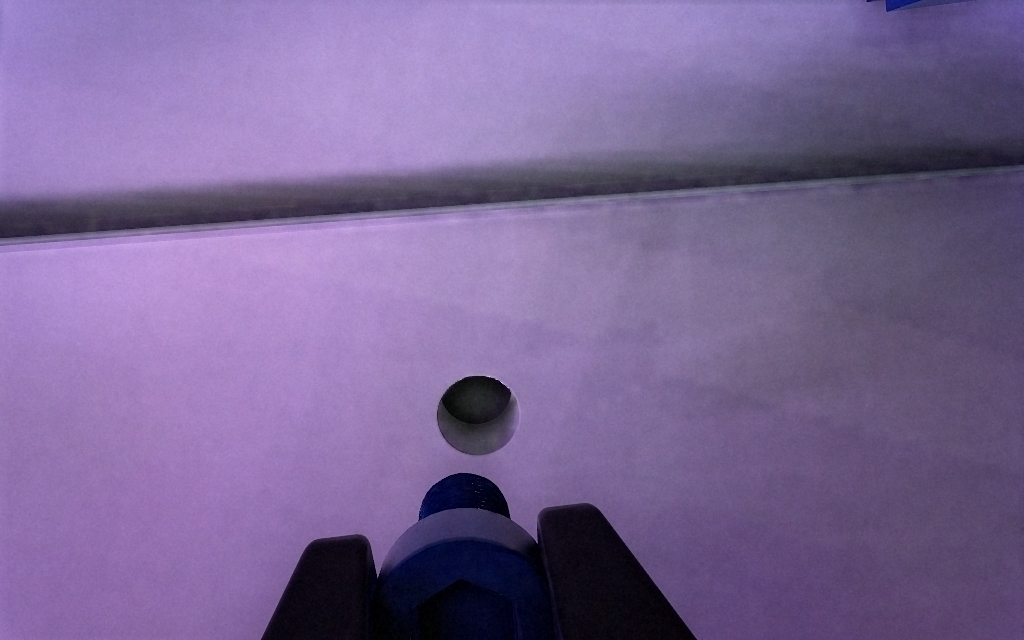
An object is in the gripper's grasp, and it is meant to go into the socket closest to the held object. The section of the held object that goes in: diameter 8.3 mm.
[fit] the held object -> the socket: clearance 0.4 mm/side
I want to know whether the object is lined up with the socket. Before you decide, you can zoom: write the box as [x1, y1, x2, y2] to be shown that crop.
[260, 280, 620, 640]
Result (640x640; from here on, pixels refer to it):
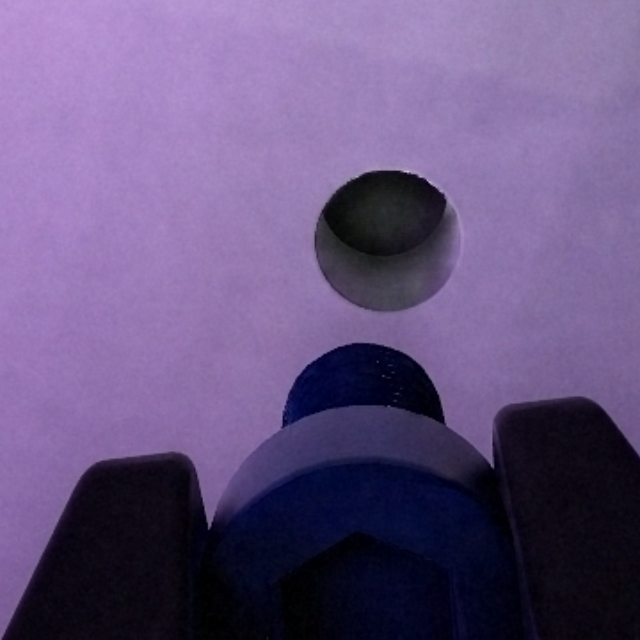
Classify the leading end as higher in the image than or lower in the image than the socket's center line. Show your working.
Leading end at (363, 418), socket at (388, 241)
Gap along the axis ≈ 22.2 mm
Pushed straight in, it lands at (359, 301)
Its miss has a component of 59.7 px down in the image
Scale that way ≈ 15.44 px/mm
Offset = 59.7 / 15.44 = 3.9 mm
=> Lower
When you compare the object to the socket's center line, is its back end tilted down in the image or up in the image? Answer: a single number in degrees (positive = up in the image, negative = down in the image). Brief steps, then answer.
Leading end at (363, 418)
20 mm back along its center line: (359, 546)
If it were straight, that would be at (369, 580)
The difference has a component of 33.7 px up in the image
At about 23.27 px/mm, that's 33.7 / 23.27 = 1.4 mm
Its back end leans asin(1.4 / 20) = 4° that way, so its leading end points down in the image
=> 4
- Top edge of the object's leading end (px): (362, 339)
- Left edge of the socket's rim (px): (316, 242)
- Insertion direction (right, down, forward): [-0.06, -0.15, 0.99]
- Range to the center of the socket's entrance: 11.8 cm
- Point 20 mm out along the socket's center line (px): (397, 332)
